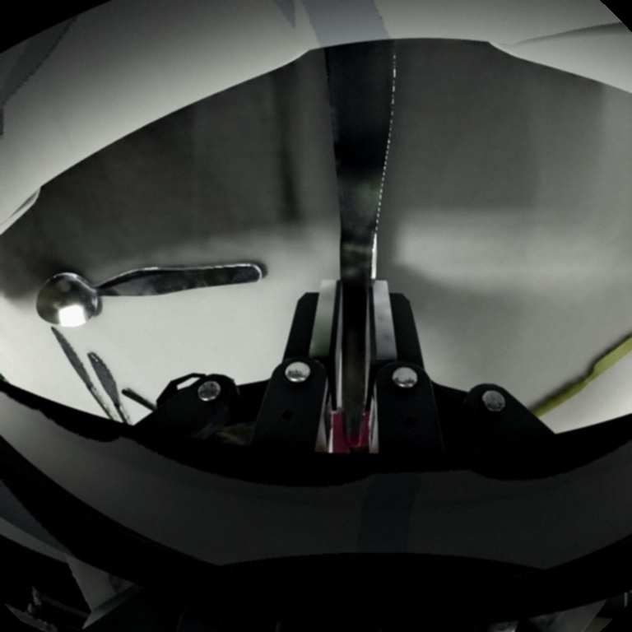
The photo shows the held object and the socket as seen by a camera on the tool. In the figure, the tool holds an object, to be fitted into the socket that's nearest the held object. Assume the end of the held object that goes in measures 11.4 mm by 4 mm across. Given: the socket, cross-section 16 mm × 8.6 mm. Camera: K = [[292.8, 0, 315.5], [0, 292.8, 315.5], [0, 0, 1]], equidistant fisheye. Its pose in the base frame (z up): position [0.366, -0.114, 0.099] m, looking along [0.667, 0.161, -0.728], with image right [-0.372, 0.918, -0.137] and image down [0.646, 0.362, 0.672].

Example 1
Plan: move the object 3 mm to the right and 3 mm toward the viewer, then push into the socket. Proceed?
No. Swing the object's back end 9° to the left and 3° toward the viewer, pivoting on its leading end. Roll it 23° anticlockwise, as seen from its back end. Then make that move, and guide it straight in.
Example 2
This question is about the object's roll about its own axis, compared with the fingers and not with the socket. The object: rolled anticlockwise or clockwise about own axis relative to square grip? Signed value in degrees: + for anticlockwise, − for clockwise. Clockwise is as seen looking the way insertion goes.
-19
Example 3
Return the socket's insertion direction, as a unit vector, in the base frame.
[0.83, 0.56, 0.00]
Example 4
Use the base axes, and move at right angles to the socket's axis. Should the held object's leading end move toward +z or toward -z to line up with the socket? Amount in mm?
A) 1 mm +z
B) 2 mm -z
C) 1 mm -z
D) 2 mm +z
D
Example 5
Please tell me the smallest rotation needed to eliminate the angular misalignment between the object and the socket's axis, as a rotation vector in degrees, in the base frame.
[-3, 4, 7]
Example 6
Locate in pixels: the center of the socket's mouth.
[361, 452]
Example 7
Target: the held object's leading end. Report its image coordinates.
[352, 442]
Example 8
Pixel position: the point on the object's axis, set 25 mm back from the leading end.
[354, 420]
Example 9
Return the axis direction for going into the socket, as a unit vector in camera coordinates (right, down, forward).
[0.21, 0.74, 0.64]
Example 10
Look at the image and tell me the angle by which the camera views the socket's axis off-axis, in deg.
22
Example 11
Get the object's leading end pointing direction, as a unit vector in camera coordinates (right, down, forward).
[0.07, 0.80, 0.60]
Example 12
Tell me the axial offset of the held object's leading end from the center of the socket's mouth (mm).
10
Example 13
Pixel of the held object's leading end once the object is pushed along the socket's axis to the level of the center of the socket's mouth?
[354, 449]
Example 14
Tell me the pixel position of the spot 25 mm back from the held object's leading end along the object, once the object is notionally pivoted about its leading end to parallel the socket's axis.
[347, 423]
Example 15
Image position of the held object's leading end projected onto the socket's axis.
[359, 446]
